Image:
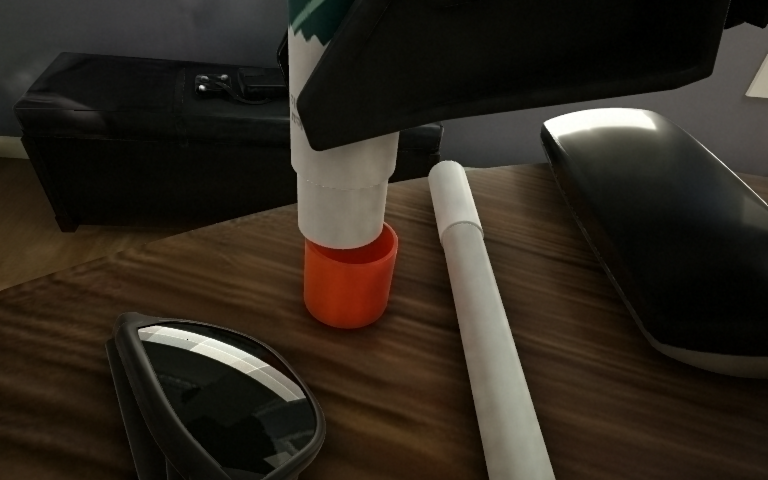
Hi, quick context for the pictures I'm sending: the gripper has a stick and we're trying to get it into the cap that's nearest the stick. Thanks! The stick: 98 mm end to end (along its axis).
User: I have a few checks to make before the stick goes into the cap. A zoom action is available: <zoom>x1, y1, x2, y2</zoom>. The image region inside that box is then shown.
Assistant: <zoom>150, 0, 560, 410</zoom>
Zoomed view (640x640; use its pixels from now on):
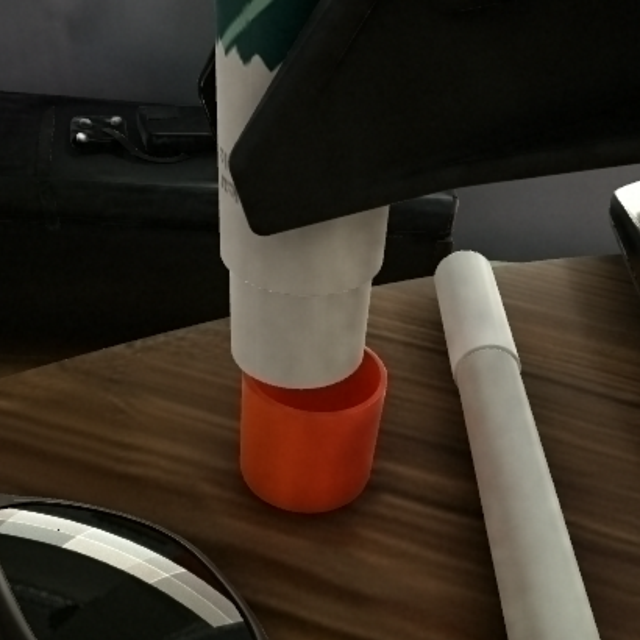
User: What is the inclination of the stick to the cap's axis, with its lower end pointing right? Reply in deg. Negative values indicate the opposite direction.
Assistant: 1.9
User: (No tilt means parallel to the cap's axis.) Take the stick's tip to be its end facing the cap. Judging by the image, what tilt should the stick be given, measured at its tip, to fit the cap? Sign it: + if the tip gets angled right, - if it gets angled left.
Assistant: -1.9°
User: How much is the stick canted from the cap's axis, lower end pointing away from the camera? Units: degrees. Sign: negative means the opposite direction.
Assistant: 0.8
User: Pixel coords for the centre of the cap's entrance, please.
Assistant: (315, 369)
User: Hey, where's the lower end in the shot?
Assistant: (297, 347)
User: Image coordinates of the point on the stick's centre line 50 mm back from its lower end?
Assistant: (311, 59)
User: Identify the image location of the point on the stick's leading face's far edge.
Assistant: (302, 311)
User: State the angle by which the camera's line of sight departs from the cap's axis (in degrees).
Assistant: 53.1°
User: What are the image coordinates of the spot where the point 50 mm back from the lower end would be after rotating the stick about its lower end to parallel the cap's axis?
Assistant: (323, 59)
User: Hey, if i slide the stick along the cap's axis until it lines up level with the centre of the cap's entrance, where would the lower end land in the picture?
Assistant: (295, 370)
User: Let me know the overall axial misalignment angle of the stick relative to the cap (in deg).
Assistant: 2.1°
